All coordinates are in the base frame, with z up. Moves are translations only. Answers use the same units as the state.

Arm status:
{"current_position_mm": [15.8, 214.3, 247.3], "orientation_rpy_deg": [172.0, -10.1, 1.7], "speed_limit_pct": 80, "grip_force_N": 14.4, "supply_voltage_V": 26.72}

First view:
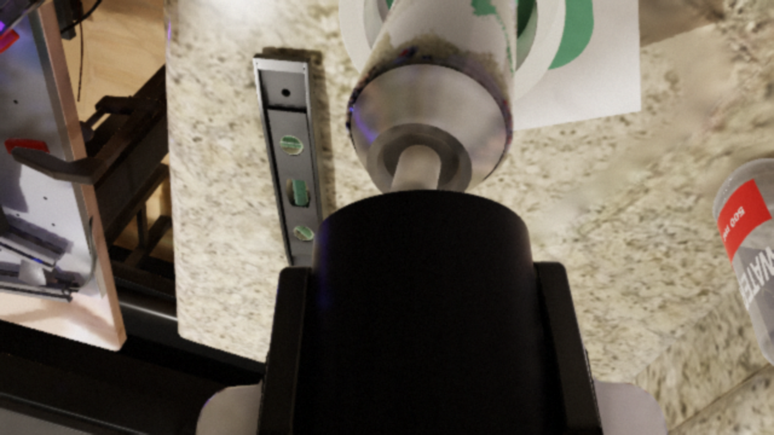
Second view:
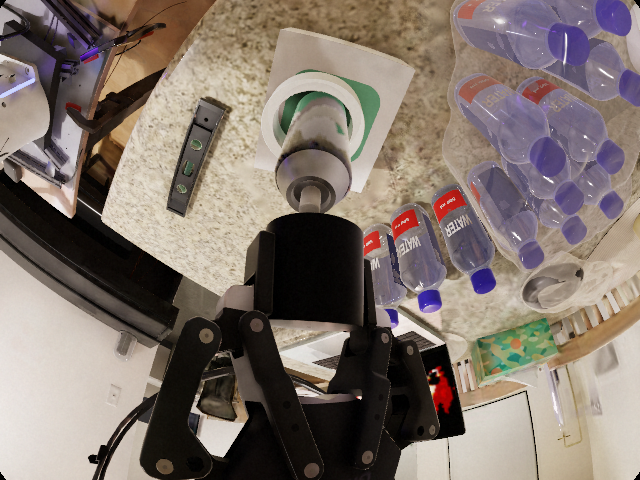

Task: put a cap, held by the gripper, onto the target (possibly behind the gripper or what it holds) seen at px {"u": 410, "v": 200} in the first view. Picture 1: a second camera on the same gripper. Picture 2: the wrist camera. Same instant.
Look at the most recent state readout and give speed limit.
80%
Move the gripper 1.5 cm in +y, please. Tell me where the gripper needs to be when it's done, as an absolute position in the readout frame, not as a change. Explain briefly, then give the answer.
Now at [15.8, 214.3, 247.3]
Move by [0.0, 15.0, 0.0]
x: 15.8 + 0.0 = 15.8
y: 214.3 + 15.0 = 229.3
z: 247.3 + 0.0 = 247.3
So: [15.8, 229.3, 247.3]
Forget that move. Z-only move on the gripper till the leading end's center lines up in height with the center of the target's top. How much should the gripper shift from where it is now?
[0.0, 0.0, -15.8]
